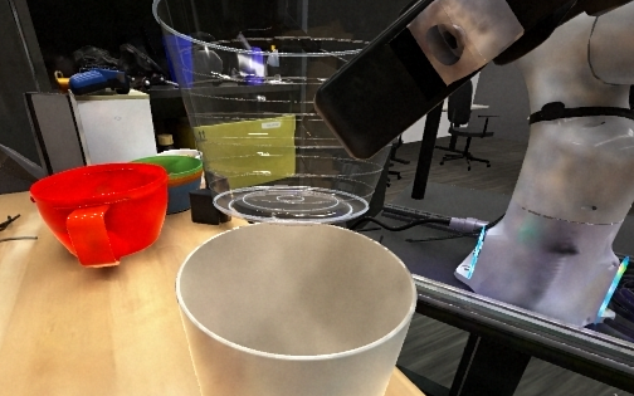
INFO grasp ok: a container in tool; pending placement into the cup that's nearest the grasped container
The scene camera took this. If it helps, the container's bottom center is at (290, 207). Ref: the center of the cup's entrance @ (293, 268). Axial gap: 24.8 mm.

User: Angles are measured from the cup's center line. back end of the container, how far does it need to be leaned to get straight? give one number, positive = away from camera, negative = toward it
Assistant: -9°

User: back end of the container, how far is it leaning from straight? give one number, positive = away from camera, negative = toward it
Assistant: +9°

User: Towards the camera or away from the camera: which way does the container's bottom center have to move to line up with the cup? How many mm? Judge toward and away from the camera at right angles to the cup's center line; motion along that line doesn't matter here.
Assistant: towards, 8.5 mm
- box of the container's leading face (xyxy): [217, 192, 365, 228]
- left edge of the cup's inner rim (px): (183, 264)
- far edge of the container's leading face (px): (291, 193)
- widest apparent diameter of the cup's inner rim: 233 px
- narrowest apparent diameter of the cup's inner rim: 132 px
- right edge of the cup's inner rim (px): (407, 273)
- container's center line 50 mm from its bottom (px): (294, 75)
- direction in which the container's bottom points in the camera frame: [-0.01, 0.95, 0.30]
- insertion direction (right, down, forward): [-0.01, 0.90, 0.44]
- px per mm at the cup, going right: 2.3
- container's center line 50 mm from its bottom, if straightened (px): (294, 74)
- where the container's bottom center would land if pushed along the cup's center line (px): (289, 258)
